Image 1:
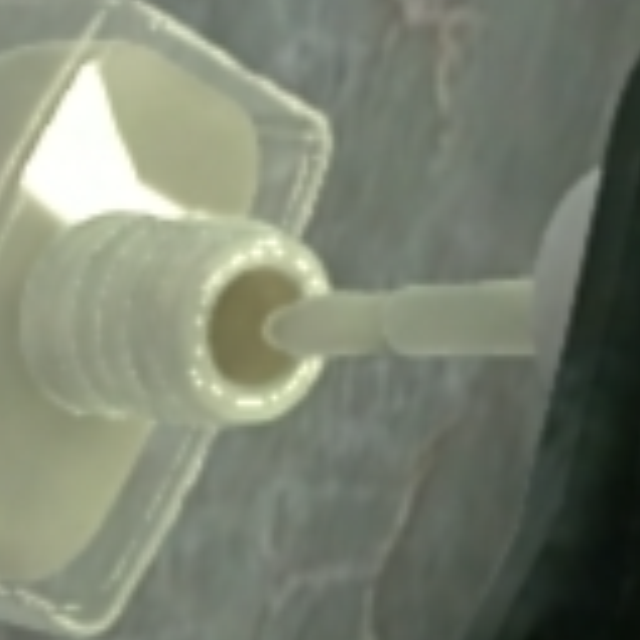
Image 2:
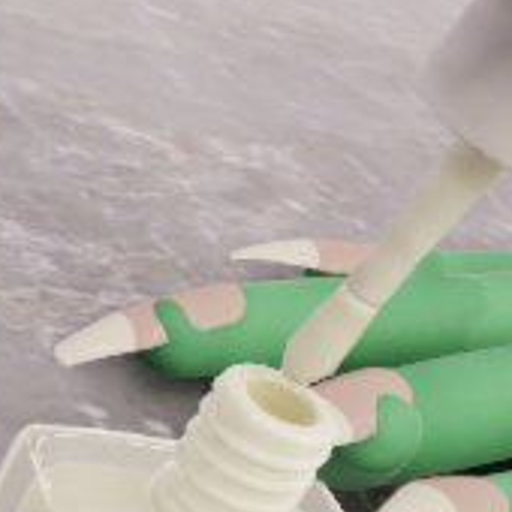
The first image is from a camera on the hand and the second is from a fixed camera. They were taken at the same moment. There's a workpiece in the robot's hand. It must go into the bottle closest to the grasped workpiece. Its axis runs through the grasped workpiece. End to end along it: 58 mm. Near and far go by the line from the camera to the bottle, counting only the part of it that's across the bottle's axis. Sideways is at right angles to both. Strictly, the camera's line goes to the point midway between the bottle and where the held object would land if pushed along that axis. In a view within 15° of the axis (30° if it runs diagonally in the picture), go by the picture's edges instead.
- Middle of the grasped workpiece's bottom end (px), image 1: (278, 326)
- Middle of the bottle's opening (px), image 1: (259, 327)
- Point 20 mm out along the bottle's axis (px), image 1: (497, 349)
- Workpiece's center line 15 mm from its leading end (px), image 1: (468, 319)
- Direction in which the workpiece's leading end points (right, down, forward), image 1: [-0.76, 0.13, 0.64]
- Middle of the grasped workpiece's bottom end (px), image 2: (292, 378)
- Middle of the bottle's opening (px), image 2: (281, 400)
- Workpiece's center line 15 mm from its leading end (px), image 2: (398, 250)
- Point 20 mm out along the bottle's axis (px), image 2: (404, 222)
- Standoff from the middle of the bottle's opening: 2.3 mm
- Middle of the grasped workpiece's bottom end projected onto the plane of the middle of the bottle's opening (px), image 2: (279, 396)
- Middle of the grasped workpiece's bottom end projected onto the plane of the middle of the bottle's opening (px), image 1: (253, 323)
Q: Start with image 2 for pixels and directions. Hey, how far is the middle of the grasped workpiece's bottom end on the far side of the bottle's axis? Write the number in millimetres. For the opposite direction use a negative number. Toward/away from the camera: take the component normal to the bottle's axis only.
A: 0.4
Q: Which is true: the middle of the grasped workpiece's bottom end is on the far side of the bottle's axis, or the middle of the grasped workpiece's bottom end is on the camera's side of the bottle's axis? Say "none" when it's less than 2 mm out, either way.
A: none
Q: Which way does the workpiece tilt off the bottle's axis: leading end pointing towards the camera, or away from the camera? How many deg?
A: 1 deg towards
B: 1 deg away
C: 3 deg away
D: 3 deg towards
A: D
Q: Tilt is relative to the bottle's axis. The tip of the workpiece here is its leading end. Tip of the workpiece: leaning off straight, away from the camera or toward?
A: Toward
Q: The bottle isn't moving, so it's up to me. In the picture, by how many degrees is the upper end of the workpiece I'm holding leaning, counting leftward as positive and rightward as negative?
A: -5°
